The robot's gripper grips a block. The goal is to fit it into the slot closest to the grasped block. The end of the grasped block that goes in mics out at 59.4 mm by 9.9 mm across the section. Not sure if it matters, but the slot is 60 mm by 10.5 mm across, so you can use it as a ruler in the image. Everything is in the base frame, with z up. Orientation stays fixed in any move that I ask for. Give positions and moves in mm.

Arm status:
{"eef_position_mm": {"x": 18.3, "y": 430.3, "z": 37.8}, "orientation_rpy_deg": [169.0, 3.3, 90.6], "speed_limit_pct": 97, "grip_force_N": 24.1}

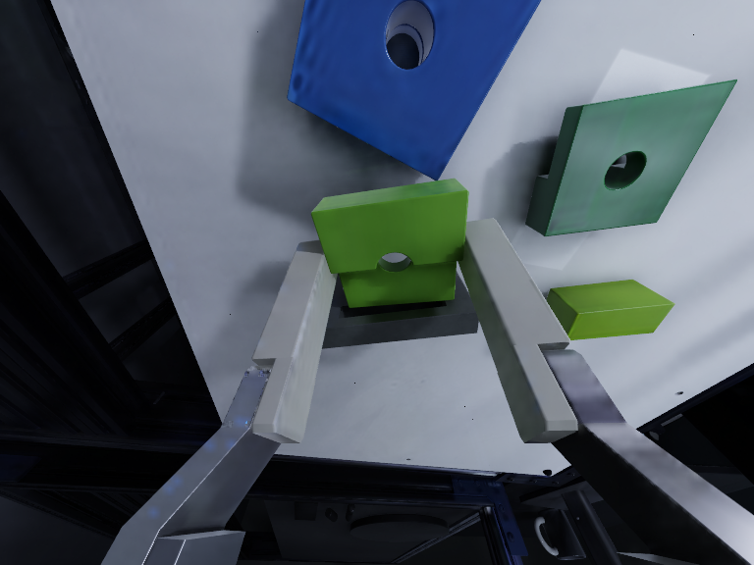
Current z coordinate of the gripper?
37.8 mm
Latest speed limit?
97%
